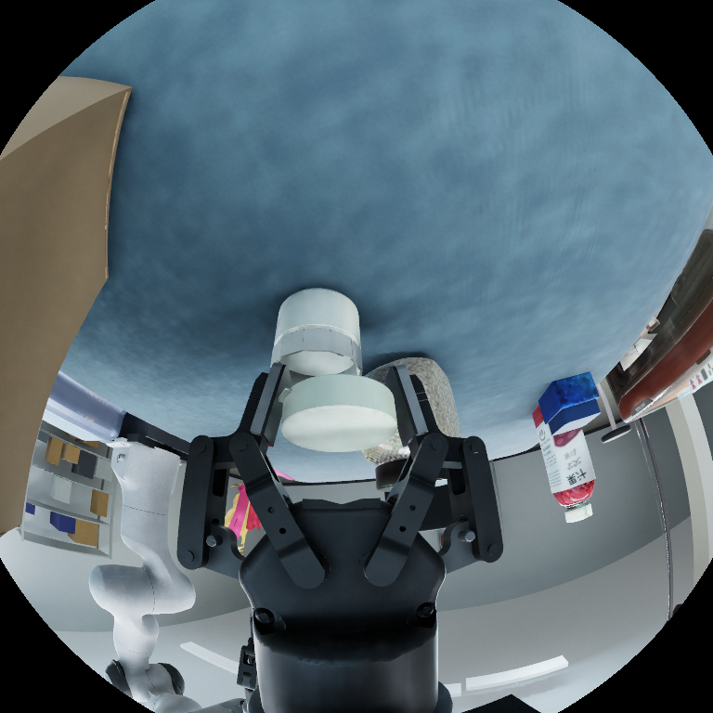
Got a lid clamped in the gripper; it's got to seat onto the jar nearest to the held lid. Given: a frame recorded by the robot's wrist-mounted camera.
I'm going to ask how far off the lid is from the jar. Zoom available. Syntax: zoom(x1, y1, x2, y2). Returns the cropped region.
zoom(250, 270, 470, 490)
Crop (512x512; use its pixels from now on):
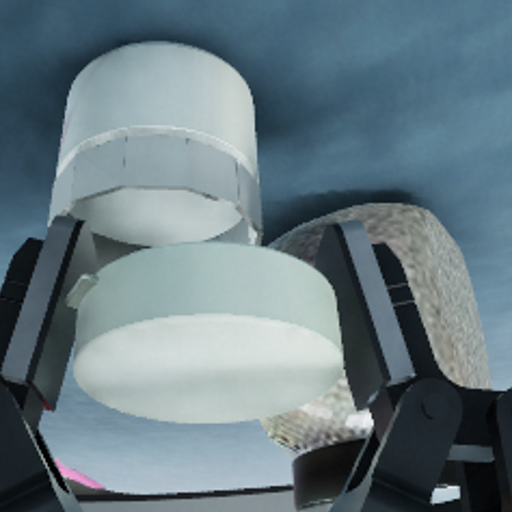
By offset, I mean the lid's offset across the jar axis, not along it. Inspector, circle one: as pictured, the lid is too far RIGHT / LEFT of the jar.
Right
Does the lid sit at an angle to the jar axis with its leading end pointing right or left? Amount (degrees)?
0 deg
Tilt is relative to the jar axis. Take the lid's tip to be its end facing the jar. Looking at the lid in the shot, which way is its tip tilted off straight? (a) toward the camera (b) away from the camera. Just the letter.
b
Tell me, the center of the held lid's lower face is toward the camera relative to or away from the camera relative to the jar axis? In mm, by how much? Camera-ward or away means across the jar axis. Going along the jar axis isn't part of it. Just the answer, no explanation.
Toward, 12 mm
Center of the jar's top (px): (155,245)
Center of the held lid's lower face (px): (207,311)
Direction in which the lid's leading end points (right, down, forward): [-0.05, -0.79, 0.61]
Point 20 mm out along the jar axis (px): (153,322)
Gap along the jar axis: 22 mm
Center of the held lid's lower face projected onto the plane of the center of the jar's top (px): (205,221)
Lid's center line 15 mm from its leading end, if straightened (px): (208,379)
